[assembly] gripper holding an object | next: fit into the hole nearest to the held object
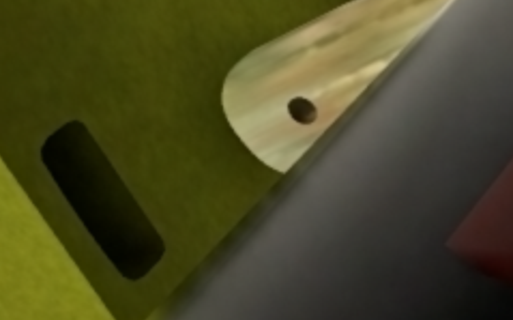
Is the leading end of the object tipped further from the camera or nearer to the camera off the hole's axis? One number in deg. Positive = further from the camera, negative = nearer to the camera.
+1
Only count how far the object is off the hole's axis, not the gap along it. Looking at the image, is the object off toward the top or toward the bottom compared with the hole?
It's off toward the top of the image.
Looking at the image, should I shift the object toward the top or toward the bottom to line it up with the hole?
Shift it toward the bottom of the image.
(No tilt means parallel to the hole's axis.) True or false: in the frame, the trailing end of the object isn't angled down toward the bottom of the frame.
True
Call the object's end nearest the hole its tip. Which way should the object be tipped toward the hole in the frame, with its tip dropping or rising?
rising
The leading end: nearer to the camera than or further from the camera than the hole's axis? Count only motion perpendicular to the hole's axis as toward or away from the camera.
further
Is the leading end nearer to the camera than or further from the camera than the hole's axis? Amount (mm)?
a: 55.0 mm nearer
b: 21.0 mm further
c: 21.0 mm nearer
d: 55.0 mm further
b
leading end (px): [247, 133]
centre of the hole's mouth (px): [103, 202]
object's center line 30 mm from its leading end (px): [357, 78]
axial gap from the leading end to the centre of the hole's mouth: 15.6 mm
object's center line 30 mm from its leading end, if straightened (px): [366, 98]
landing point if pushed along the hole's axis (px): [189, 150]
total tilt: 8 degrees
